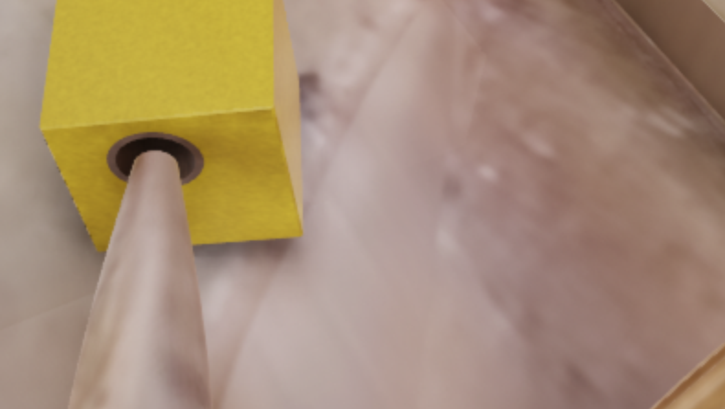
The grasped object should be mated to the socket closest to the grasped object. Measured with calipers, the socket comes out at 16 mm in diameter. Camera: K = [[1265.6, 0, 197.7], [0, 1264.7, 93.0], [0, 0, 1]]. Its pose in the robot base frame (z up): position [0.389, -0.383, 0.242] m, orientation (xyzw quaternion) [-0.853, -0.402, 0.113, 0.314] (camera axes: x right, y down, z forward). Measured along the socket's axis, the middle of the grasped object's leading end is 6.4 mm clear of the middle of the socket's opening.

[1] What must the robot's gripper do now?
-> Swing the grasped object's rear end 9° away from the camera, pivoting on its leading end. Move the grasped object 9.7 mm away from the camera. Then slide it straight in.
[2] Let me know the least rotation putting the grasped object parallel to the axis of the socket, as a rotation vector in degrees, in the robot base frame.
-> [6, 6, 0]
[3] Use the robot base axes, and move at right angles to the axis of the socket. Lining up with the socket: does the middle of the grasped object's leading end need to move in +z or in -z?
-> -z
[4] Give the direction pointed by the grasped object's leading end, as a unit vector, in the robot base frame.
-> [-0.73, 0.67, -0.15]
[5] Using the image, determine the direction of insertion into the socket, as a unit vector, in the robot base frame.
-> [-0.74, 0.67, 0.00]
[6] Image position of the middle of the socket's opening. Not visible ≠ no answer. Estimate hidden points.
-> (155, 161)
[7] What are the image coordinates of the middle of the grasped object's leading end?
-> (156, 158)
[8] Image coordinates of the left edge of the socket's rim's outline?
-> (115, 159)
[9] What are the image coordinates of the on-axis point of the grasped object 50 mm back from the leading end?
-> (142, 379)
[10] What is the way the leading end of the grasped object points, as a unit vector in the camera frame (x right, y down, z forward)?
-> [0.02, -0.68, 0.74]
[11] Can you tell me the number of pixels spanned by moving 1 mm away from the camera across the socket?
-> 2.9
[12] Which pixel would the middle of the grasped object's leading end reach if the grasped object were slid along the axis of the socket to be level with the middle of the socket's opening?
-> (157, 132)
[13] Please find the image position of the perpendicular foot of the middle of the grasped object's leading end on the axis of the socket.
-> (153, 187)
